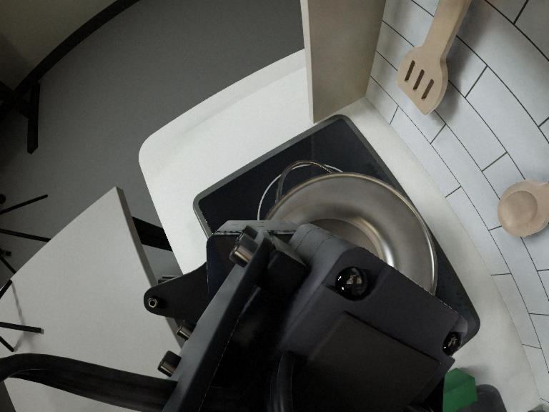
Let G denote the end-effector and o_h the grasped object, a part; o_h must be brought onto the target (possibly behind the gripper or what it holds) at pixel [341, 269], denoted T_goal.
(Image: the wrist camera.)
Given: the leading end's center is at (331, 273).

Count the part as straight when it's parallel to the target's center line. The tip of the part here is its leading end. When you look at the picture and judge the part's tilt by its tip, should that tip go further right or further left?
The tip should go further right.
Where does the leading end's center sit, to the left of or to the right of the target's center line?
left
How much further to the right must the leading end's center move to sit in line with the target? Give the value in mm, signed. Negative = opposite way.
12.0
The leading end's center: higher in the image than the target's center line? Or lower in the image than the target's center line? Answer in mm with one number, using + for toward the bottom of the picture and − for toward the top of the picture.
3.7
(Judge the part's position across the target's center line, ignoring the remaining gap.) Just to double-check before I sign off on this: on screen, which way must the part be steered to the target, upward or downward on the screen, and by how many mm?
Upward, 3.7 mm
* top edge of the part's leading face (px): (328, 211)
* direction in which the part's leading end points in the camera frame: [-0.08, 0.29, 0.95]
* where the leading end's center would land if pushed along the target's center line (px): (328, 274)
